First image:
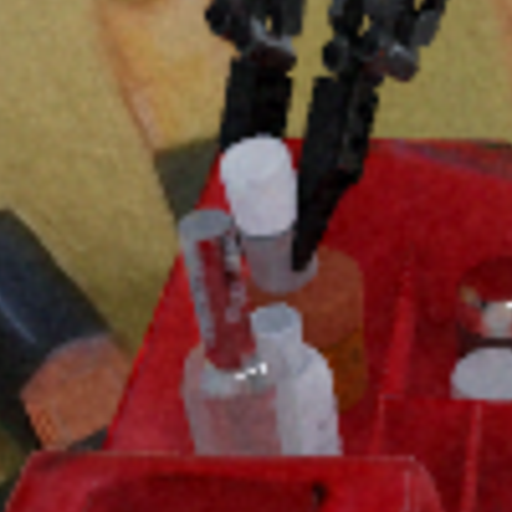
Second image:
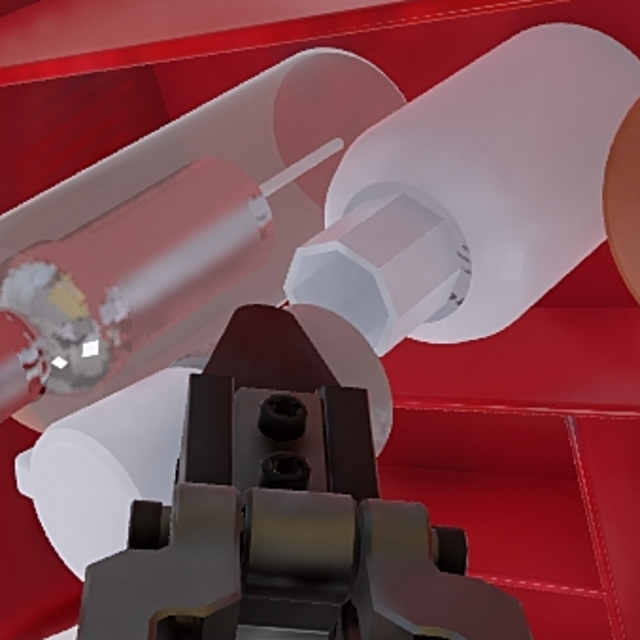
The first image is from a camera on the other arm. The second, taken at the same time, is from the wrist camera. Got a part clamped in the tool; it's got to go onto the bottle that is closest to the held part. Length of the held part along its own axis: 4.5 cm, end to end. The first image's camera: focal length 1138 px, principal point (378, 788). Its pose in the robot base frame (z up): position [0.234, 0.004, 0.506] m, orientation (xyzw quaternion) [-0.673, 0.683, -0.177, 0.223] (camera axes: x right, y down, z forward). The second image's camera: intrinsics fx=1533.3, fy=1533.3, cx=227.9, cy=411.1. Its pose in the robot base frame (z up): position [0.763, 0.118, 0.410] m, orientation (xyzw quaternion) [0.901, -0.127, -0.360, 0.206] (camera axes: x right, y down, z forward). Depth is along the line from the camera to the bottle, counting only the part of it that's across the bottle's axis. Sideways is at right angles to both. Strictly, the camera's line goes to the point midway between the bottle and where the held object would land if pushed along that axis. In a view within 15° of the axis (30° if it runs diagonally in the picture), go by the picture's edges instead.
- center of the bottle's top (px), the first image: (273, 320)
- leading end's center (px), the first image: (285, 272)
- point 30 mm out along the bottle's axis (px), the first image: (261, 245)
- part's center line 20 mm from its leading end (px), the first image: (271, 223)
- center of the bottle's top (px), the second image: (339, 302)
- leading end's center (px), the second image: (325, 385)
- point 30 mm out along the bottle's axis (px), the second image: (217, 394)
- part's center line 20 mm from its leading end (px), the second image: (227, 439)
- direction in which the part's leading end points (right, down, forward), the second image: [0.69, -0.37, 0.63]
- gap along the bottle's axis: 15.6 mm
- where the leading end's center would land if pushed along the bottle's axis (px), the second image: (384, 337)
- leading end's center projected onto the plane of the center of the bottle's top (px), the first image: (291, 310)
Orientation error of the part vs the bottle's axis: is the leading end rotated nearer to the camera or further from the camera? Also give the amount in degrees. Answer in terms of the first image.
3.3 degrees further
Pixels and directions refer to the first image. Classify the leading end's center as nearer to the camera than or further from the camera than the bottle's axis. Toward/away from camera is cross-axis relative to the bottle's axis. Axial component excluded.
further
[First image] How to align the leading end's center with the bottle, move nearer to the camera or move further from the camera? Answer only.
nearer
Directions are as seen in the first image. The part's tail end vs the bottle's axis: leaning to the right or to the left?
left
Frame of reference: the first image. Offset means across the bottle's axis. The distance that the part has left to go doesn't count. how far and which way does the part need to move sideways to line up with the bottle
7.3 mm left
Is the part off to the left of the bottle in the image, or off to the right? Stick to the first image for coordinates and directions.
It's off to the right.
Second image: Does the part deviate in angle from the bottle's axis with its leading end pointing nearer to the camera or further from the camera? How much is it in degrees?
1.5 degrees nearer
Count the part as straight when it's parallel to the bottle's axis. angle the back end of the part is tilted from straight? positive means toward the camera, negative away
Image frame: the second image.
-1.5°
